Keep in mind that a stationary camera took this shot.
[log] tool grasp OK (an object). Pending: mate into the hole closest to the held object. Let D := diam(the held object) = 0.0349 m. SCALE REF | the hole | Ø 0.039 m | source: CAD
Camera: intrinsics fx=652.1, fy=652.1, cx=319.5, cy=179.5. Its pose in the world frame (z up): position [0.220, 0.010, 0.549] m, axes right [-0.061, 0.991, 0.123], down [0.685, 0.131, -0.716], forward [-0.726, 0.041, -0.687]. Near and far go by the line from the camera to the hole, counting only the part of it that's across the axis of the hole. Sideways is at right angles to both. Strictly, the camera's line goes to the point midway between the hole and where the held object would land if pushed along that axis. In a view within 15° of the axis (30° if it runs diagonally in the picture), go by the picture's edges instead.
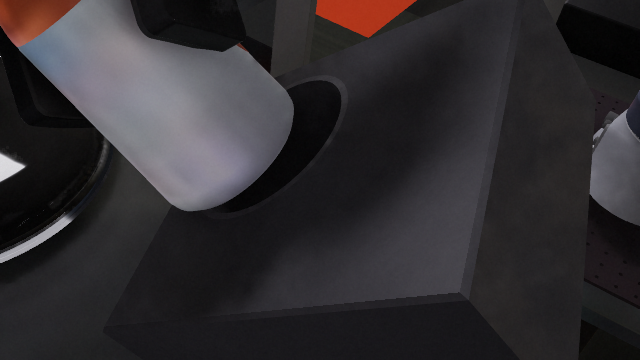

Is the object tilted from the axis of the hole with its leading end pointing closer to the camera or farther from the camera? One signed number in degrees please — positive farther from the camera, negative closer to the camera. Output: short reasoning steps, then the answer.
Leading end at (237,155)
30 mm back along its center line: (139,55)
If it were straight, that would be at (138,55)
The difference has a component of 0.7 px closer to the camera
At about 1.16 px/mm, that's 0.7 / 1.16 = 0.6 mm
Its tail end leans asin(0.6 / 30) = 1° that way, so its leading end points farther from the camera
Final answer: 1
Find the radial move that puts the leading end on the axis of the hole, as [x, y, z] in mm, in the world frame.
[-3.3, 4.5, 4.1]
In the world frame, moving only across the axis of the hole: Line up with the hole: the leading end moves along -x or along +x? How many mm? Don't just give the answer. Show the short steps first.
Move right ≈ 6.9 mm, along [-0.55, 0.62, 0.56]
Move farther from the camera ≈ -0.5 mm, along [-0.84, -0.39, -0.39]
x: 6.9 × -0.55 + -0.5 × -0.84 = -3.4 mm
Final answer: 3.4 mm -x
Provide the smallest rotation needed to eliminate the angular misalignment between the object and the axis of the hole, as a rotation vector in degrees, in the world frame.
[1, -1, -1]
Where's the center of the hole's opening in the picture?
(269,143)
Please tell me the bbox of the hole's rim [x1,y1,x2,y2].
[202, 80, 341, 213]
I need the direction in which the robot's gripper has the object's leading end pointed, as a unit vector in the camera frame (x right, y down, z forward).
[0.57, 0.63, 0.53]
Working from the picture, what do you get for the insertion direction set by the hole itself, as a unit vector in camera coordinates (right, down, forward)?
[0.58, 0.63, 0.51]
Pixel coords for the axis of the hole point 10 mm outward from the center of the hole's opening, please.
(240,112)
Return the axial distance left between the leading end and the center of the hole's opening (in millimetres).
3.1
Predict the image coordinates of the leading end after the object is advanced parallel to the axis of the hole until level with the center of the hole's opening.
(245,164)
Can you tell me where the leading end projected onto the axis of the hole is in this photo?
(260,134)
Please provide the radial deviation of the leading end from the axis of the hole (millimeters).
6.9
